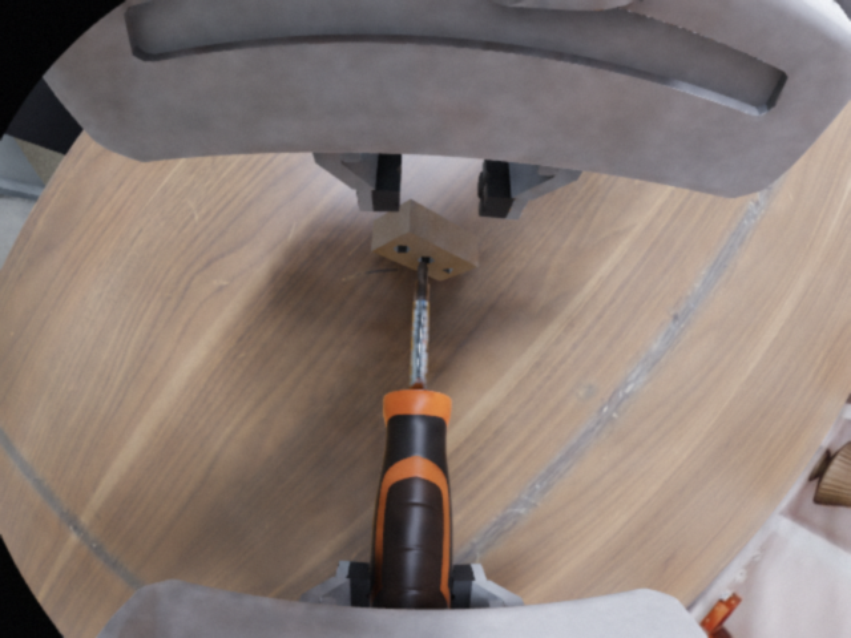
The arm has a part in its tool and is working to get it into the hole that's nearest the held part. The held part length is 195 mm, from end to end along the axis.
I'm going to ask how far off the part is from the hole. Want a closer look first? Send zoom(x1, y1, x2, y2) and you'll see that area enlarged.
zoom(360, 210, 500, 350)
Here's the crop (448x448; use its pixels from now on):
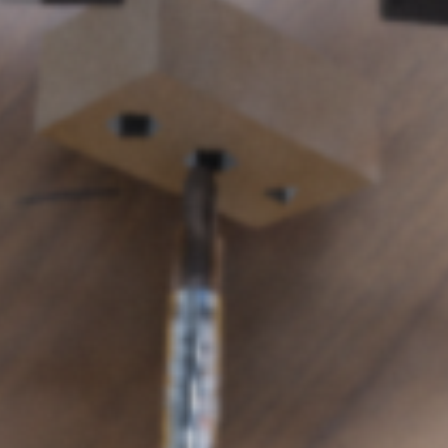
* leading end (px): x=201, y=166
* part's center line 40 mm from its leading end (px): x=192, y=390
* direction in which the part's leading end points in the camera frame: [0.03, -0.92, 0.39]
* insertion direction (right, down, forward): [0.03, -0.94, 0.33]
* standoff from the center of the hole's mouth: 2 mm
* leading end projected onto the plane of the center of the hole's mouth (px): x=201, y=156
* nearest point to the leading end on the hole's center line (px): x=210, y=171
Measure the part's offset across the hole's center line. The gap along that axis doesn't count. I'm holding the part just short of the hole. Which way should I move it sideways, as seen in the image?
Right.
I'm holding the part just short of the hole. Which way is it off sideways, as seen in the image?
Left.
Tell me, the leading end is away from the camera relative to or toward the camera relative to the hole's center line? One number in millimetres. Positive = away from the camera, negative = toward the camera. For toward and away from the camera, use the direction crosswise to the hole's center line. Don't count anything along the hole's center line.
-2
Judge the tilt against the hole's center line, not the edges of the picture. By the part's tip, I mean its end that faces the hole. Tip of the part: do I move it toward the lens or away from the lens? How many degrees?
Toward the lens, 3.9°
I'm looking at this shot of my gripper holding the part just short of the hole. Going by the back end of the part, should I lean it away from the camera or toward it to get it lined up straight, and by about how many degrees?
Away from the camera, 3.9°
